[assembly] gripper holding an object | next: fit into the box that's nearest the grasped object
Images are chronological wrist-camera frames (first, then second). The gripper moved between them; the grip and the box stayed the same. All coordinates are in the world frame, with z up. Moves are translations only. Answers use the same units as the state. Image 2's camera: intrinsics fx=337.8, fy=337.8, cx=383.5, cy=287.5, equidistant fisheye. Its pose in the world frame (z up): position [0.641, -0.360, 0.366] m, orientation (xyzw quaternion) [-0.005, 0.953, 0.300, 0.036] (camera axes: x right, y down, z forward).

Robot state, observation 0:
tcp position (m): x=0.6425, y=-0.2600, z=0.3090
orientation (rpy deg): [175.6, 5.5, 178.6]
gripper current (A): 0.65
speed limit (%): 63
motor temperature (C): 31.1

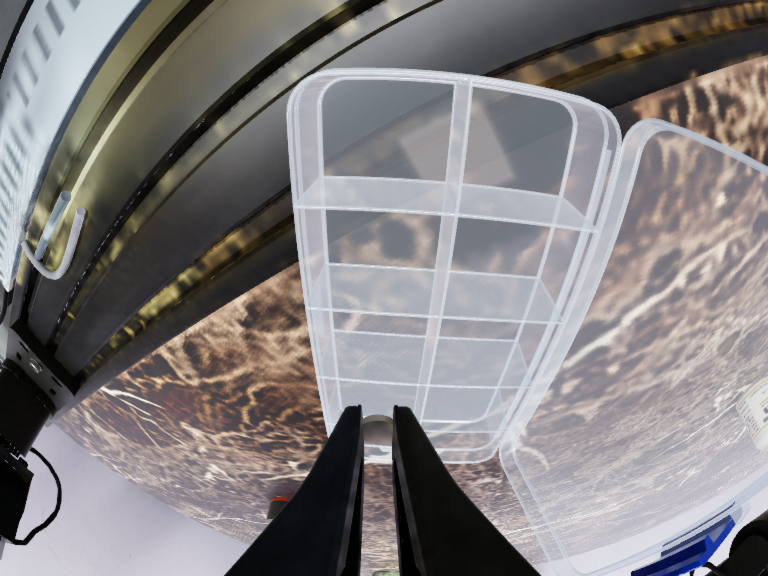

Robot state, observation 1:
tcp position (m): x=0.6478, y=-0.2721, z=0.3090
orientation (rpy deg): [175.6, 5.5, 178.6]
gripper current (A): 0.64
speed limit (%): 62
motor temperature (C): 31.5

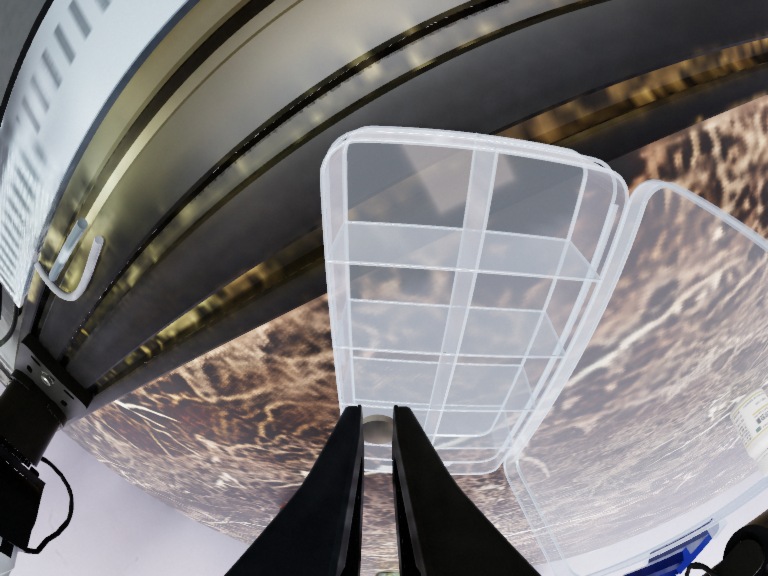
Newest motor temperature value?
31.5 C

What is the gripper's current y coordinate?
-0.2721

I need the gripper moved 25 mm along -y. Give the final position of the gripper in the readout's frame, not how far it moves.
x=0.6478, y=-0.2971, z=0.3090

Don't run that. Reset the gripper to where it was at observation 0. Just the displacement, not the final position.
x=-0.0053, y=0.0121, z=0.0000
